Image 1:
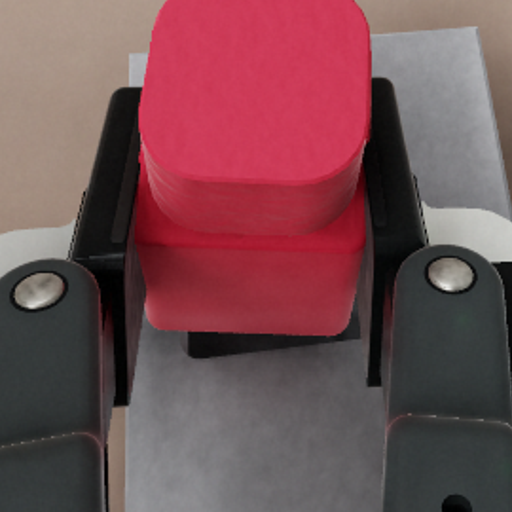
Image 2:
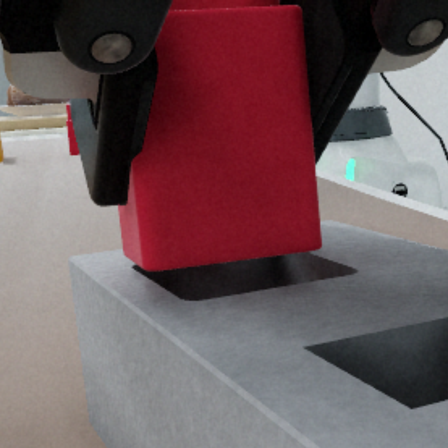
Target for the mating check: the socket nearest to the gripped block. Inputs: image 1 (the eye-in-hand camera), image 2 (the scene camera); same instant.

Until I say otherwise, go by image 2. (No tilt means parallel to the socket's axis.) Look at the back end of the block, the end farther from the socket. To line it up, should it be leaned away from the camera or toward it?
Toward it

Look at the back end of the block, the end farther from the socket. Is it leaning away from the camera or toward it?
Away

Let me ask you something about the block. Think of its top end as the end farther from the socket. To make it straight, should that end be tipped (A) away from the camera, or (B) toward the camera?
B

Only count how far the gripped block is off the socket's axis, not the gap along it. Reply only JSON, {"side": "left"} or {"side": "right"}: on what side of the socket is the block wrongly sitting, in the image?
{"side": "left"}

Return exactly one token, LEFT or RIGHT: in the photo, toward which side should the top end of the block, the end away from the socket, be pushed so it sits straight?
RIGHT

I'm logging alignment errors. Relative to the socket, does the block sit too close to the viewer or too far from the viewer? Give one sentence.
It sits too close to the viewer.
